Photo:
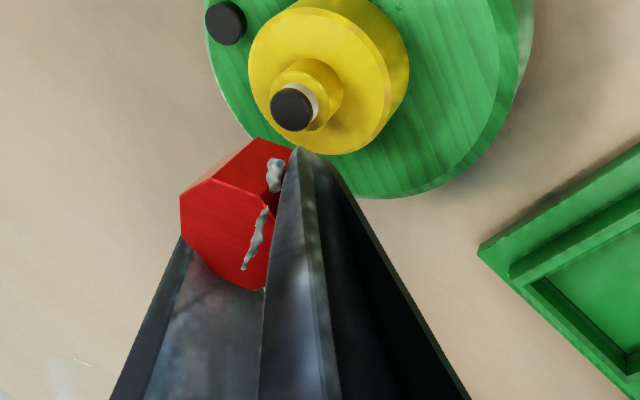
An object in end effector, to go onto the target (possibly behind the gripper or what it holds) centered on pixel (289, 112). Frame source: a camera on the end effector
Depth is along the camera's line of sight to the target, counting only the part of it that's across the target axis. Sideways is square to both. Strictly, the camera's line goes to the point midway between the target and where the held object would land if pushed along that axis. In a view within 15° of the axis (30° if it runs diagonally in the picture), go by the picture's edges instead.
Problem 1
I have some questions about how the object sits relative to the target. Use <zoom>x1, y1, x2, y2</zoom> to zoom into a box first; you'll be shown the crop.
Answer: <zoom>160, 80, 370, 290</zoom>
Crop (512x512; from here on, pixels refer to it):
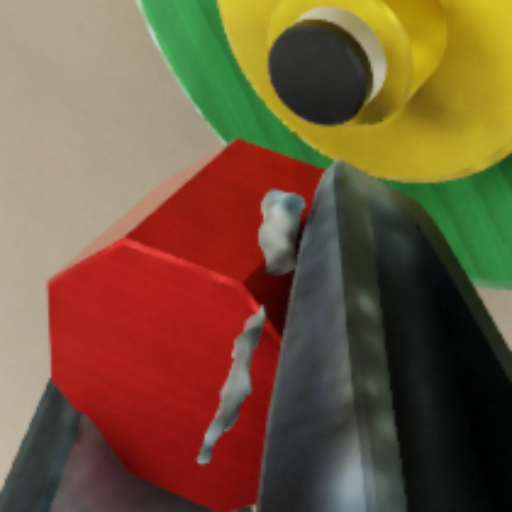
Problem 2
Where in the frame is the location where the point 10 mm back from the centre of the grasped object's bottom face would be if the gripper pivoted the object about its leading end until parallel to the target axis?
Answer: (215, 348)
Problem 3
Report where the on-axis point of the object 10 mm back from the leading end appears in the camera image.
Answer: (212, 346)
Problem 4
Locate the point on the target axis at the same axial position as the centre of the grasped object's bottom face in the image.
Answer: (256, 133)
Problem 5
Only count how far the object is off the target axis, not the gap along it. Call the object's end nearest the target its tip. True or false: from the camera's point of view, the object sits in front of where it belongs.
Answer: False
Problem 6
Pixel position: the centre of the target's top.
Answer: (314, 78)
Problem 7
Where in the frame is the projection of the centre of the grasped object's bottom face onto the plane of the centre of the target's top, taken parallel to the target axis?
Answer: (336, 210)
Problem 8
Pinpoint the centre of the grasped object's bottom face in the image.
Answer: (283, 271)
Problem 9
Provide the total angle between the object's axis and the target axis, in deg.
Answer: 1°
